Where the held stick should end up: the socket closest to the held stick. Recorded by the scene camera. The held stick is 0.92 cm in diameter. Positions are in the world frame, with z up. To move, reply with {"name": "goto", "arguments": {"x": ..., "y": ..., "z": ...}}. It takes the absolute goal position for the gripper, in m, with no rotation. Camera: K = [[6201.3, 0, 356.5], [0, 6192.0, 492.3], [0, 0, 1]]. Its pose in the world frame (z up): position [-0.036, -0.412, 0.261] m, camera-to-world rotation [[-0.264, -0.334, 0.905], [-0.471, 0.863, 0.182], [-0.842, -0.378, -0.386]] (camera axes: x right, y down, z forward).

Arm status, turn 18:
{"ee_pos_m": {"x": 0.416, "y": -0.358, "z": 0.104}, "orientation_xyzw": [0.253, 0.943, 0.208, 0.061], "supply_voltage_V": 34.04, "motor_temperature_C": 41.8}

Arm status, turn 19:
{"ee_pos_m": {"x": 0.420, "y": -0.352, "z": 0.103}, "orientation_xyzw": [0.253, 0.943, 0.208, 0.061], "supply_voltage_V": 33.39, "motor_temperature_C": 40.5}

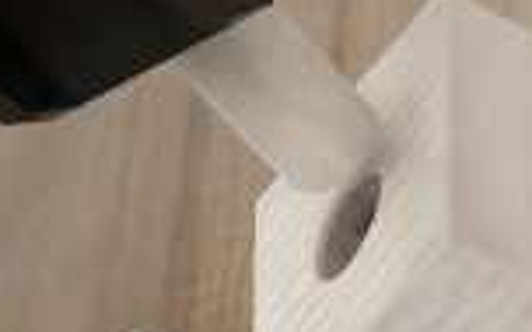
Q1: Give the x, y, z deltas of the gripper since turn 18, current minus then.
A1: {"x": 0.004, "y": 0.006, "z": -0.001}

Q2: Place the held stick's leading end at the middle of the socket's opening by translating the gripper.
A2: {"name": "goto", "arguments": {"x": 0.419, "y": -0.347, "z": 0.100}}
